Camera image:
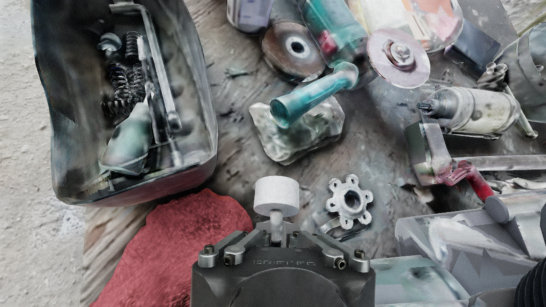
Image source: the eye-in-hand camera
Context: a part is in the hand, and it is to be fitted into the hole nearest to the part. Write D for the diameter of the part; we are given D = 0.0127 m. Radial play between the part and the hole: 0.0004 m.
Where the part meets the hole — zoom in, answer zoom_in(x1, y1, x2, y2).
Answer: zoom_in(210, 180, 310, 280)
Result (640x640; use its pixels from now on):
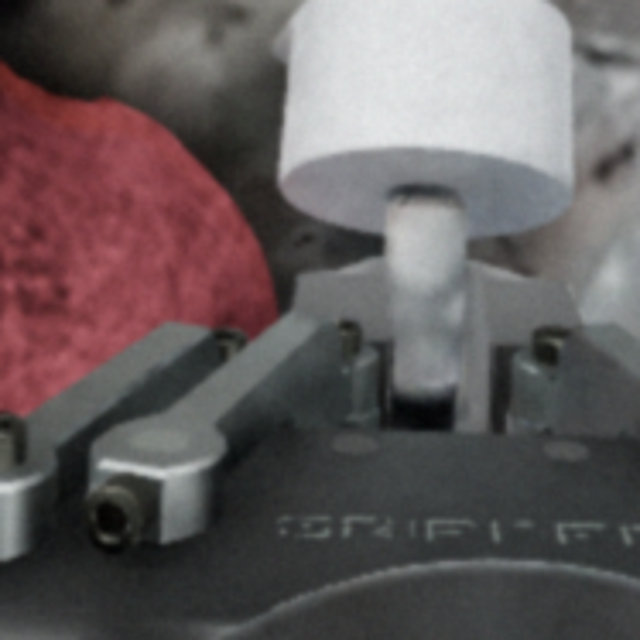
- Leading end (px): (427, 196)
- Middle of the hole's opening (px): (425, 196)
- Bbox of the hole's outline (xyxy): [383, 183, 466, 209]
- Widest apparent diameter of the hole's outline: 83 px
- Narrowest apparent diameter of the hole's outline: 26 px
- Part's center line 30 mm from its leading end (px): (420, 398)
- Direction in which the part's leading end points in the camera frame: [0.04, -0.97, 0.26]
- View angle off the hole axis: 72.4°
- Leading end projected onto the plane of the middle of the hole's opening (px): (428, 187)
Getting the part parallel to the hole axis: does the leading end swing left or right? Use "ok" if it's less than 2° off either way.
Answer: ok
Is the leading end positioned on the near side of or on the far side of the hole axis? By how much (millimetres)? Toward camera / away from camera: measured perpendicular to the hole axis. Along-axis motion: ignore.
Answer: Near side, 4.8 mm
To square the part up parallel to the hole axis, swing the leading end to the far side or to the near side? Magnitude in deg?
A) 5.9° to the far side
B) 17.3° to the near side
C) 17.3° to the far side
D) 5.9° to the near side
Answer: C
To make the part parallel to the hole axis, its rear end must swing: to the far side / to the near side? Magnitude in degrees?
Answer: Near side, 17.3°
